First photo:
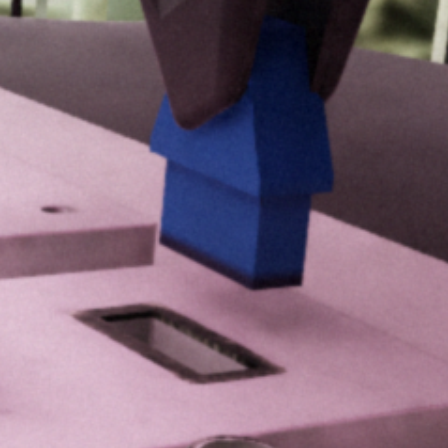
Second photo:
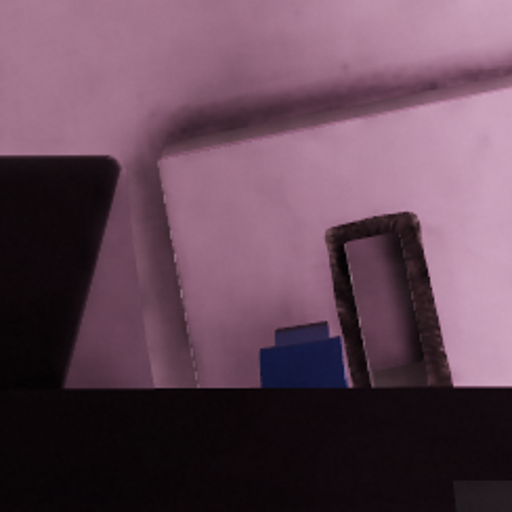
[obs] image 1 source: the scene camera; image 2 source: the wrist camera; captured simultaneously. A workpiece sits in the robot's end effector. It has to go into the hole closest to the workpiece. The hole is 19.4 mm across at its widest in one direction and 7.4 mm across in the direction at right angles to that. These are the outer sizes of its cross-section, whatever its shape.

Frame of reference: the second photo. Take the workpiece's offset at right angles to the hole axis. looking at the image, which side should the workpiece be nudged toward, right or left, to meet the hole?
right
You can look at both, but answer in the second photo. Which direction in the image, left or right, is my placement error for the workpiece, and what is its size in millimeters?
Left, 10 mm
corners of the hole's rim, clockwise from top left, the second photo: [342, 241], [400, 230], [432, 390], [373, 402]
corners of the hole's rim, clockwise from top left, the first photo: [96, 316], [153, 310], [261, 367], [201, 375]
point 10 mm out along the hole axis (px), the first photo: [185, 248]
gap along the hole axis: 6 mm
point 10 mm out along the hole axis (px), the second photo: [392, 342]
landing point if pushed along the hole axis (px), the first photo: [222, 313]
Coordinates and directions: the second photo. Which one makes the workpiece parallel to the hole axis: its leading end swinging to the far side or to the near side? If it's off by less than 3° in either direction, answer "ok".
ok
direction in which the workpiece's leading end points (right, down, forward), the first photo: [-0.05, 0.96, 0.27]
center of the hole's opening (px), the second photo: [387, 315]
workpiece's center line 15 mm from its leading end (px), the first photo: [241, 128]
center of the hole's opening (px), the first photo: [176, 341]
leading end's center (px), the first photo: [228, 263]
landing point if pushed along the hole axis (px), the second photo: [312, 387]
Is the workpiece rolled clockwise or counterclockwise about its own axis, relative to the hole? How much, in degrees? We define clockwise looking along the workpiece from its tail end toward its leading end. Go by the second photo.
clockwise, 2°
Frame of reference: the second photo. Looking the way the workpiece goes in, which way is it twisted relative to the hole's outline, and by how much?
Clockwise, 2°
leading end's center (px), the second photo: [313, 404]
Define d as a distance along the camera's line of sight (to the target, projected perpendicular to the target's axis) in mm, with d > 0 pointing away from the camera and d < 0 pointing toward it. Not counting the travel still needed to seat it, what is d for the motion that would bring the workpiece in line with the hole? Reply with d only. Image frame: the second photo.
-8
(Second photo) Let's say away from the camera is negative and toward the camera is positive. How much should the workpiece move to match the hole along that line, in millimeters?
+8 mm
